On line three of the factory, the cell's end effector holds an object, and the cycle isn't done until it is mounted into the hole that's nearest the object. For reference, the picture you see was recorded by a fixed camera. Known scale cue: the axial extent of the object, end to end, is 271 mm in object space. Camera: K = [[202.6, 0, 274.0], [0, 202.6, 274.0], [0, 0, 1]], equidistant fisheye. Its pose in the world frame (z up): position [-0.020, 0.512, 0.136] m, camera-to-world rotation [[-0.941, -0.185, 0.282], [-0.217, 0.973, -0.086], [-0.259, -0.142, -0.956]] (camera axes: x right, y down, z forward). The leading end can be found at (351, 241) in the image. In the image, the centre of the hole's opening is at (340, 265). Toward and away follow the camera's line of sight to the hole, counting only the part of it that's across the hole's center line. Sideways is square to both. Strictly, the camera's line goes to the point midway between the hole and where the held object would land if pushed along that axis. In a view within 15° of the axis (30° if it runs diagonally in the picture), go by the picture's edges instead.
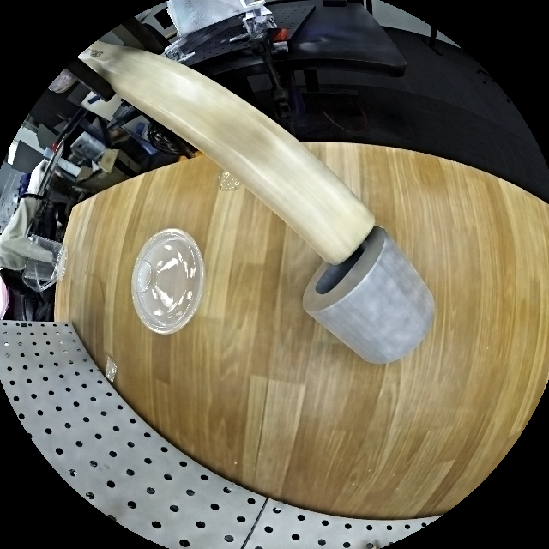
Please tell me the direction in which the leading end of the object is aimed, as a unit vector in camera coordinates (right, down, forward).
[0.74, 0.63, 0.23]

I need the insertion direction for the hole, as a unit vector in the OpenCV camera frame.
[0.75, 0.64, 0.14]

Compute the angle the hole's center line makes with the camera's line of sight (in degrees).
70 degrees

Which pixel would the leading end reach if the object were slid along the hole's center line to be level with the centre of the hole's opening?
(355, 244)

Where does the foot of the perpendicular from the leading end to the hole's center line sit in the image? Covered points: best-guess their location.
(336, 262)

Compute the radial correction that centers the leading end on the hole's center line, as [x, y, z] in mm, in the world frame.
[4.9, 10.2, 1.8]

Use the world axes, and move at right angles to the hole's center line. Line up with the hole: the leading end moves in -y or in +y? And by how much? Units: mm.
+y, 10 mm

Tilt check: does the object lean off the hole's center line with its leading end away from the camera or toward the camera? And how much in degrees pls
Away, 5 degrees

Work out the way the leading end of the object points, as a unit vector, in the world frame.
[-0.75, 0.43, -0.50]

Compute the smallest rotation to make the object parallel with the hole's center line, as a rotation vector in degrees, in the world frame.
[3, 5, 0]

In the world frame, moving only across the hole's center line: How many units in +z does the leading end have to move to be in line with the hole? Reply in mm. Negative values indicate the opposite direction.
2
